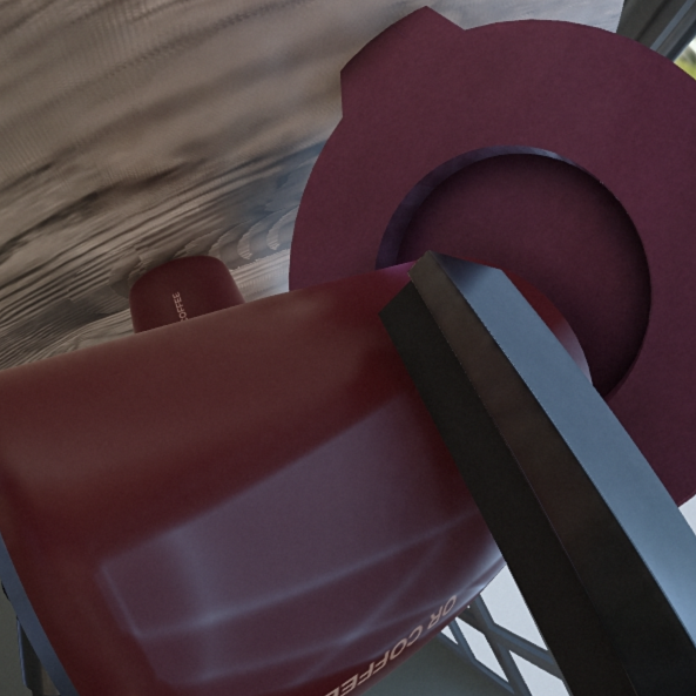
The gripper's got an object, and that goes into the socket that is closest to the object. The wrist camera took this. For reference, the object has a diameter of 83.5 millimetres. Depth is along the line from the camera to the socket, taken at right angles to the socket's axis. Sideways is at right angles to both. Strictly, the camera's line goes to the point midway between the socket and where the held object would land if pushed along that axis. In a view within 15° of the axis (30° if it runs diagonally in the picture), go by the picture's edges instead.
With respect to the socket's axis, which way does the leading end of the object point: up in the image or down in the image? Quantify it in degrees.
Up, 1°
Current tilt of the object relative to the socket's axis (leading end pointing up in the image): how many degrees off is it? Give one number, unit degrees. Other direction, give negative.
1
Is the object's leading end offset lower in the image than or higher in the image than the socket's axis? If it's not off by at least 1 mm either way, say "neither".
Lower
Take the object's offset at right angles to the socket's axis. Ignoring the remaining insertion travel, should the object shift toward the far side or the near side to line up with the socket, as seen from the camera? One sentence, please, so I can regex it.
It should shift toward the near side.
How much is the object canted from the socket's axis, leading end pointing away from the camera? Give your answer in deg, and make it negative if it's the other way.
-1
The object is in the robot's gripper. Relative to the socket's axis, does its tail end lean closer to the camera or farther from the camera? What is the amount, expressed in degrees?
Farther, 1°
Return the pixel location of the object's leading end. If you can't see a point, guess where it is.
(446, 403)
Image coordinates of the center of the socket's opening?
(498, 297)
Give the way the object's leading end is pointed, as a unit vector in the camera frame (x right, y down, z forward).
[0.62, -0.03, 0.78]
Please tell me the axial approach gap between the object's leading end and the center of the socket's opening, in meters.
0.0135 m
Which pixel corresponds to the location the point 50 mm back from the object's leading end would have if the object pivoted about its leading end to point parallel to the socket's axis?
(336, 469)
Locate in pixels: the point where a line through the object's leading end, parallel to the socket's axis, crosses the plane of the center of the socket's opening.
(465, 391)
